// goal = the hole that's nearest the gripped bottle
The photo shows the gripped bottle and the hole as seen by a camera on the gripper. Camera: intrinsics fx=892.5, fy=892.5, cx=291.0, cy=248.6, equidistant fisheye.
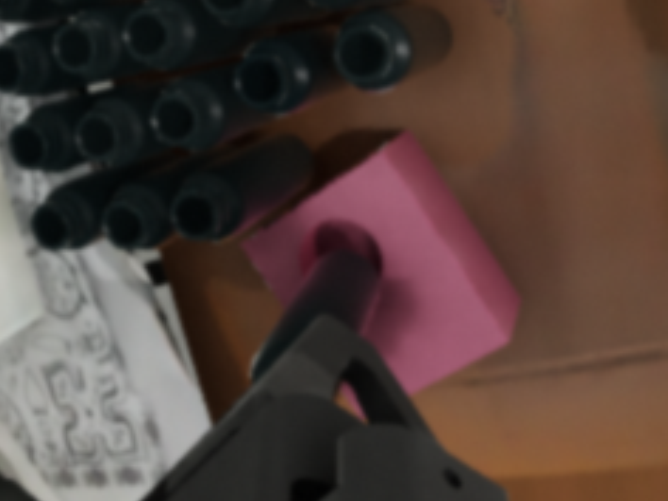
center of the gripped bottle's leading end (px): (344, 283)
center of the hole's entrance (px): (340, 261)
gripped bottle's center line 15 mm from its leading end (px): (332, 306)
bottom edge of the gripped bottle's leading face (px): (344, 316)
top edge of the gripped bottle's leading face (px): (345, 248)
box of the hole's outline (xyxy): [298, 219, 382, 302]
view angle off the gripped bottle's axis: 25 degrees
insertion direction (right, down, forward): [0.33, -0.28, 0.90]
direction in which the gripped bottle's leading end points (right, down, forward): [0.25, -0.34, 0.91]
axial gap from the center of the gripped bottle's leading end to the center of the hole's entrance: 5.2 mm
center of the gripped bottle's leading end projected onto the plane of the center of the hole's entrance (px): (350, 276)
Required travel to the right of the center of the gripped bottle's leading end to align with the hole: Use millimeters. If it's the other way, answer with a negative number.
-2.9
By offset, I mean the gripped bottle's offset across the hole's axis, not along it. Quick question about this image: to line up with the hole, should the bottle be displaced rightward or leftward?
It should be displaced leftward.
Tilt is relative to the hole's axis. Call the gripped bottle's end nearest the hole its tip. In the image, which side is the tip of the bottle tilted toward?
Left
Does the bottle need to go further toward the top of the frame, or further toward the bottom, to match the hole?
Further toward the top
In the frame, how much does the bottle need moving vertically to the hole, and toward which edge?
4.0 mm, toward the top edge
